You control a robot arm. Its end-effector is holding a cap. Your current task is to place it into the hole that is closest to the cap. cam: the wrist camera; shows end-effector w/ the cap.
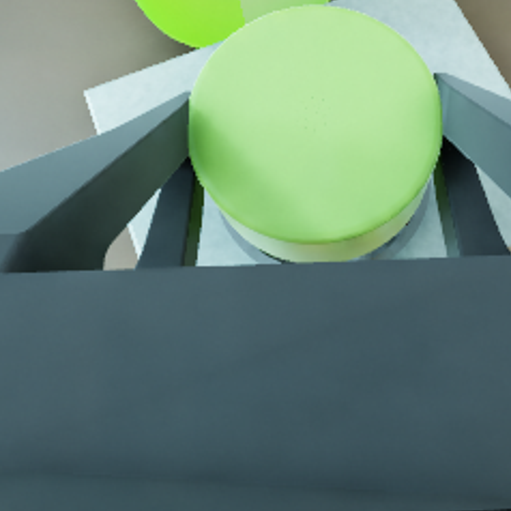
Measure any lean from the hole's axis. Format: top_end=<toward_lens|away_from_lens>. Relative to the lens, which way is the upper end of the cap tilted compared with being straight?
top_end=toward_lens
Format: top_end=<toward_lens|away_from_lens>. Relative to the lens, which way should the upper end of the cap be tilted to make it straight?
top_end=away_from_lens
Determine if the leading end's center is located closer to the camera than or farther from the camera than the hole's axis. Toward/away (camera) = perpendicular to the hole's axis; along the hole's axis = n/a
Closer
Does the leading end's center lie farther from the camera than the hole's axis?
No
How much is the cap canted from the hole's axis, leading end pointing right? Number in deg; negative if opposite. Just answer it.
1
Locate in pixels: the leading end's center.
x=319, y=155
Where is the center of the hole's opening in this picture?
x=322, y=175
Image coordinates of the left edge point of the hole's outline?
x=225, y=183
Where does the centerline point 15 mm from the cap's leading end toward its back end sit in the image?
x=315, y=129
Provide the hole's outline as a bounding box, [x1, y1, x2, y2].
[225, 91, 420, 270]
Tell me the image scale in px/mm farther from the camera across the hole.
3.6
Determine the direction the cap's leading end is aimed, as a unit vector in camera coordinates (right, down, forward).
[0.01, 0.31, 0.95]
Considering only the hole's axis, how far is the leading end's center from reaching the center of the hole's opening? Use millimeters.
22 mm
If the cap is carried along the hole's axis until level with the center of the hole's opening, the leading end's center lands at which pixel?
x=322, y=192
